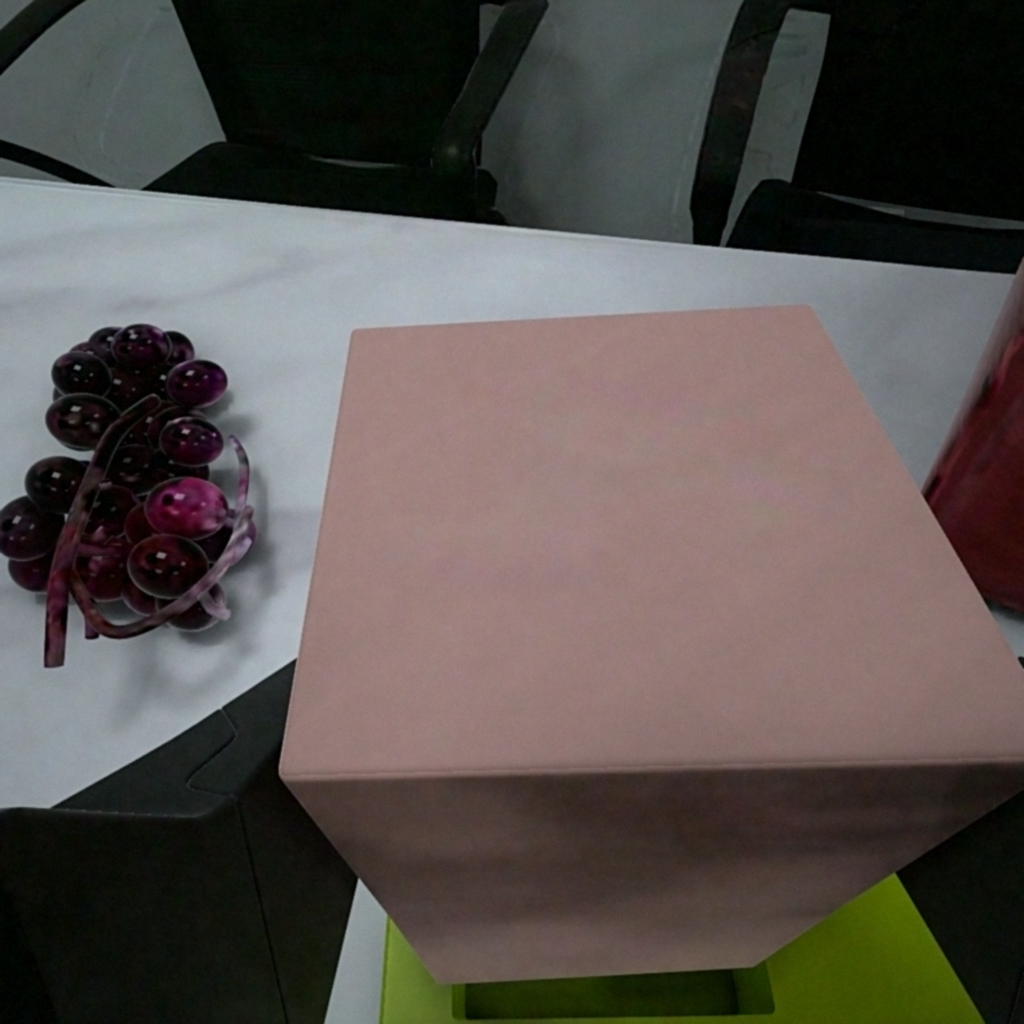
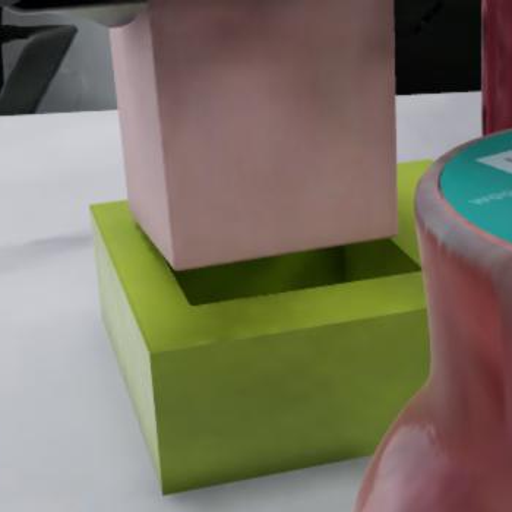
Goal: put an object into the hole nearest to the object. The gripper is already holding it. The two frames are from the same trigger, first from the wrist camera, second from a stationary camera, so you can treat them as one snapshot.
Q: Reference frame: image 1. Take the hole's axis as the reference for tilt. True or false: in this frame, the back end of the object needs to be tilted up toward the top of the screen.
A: False

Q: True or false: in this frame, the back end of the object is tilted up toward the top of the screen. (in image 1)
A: True

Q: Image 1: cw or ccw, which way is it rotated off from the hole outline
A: ccw

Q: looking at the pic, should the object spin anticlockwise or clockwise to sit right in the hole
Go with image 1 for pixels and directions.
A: clockwise

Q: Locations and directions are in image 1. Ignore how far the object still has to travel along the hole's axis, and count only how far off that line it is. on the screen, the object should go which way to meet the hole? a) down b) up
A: a

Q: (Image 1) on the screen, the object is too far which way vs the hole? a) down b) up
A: b

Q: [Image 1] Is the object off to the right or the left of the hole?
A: It's off to the left.
